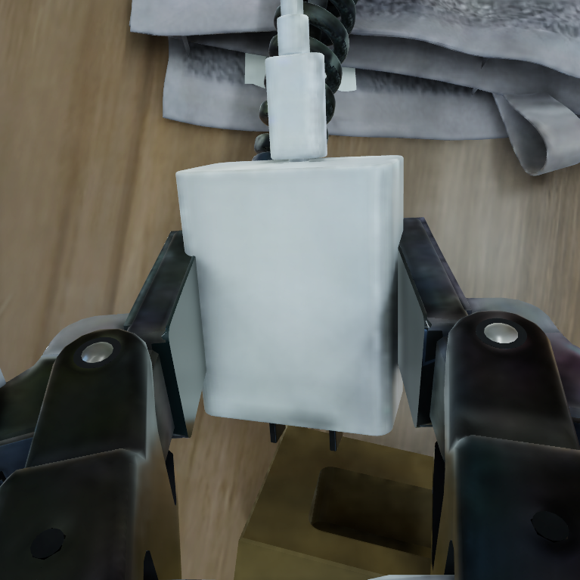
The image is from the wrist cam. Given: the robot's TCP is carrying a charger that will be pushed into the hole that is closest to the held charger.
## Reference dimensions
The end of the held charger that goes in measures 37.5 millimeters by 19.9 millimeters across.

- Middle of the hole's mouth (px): [405, 514]
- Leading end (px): [307, 439]
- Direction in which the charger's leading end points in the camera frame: [0.06, 0.95, 0.29]
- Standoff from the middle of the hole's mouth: 14 mm
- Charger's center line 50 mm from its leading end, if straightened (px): [345, 199]
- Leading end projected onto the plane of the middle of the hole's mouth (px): [297, 495]

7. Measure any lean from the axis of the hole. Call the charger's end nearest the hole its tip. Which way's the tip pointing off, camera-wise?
Away from the camera.

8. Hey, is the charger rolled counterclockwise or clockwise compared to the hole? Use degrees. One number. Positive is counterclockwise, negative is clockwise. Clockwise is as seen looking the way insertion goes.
-7

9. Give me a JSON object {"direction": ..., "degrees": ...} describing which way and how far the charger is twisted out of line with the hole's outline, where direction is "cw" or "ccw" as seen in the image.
{"direction": "cw", "degrees": 7}

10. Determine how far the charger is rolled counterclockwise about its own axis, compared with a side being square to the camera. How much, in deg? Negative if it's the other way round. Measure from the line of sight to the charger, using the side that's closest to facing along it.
-18

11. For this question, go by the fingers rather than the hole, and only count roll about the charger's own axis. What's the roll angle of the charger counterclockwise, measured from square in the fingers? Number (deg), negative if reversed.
-17

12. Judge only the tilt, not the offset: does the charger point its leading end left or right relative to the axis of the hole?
Right

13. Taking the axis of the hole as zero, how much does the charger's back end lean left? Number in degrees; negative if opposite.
11
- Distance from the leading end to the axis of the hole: 23 mm
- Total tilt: 11°
